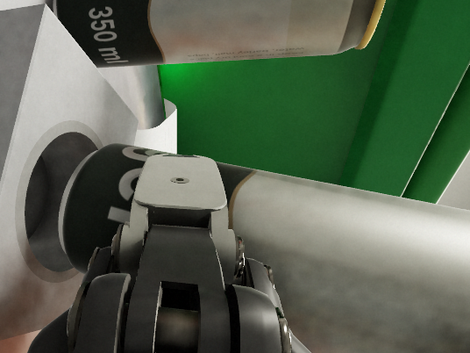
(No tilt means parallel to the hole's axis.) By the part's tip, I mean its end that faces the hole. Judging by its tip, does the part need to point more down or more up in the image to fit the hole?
down
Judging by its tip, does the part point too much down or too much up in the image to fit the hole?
up
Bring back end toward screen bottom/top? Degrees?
Toward screen top, 7°
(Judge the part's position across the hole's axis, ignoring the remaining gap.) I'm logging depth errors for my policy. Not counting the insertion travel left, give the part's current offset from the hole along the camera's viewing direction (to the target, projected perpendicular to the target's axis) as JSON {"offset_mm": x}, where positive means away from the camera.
{"offset_mm": 3.0}
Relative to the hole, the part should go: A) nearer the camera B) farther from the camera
A
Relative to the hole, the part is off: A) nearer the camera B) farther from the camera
B
